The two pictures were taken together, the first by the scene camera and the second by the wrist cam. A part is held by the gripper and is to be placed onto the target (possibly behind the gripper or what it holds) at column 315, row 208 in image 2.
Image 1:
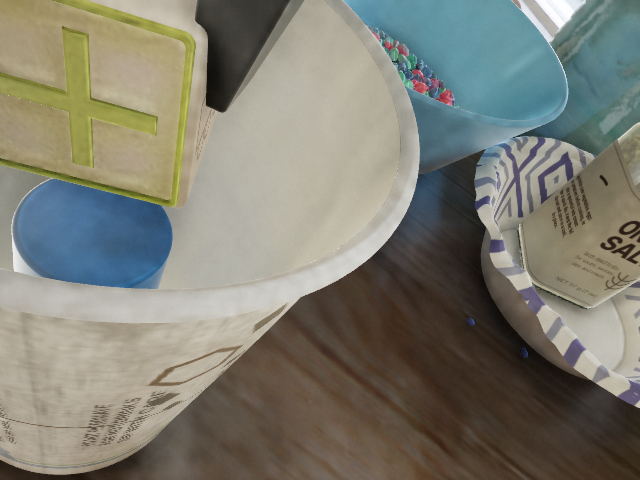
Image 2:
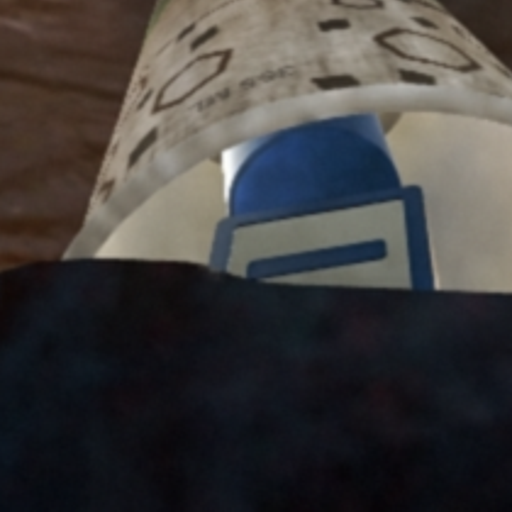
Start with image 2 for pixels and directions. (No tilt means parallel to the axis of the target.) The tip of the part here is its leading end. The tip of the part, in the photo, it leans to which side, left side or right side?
right

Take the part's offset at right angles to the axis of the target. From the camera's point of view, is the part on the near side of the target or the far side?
The near side.

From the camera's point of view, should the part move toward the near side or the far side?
Toward the far side.

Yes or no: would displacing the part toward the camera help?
No
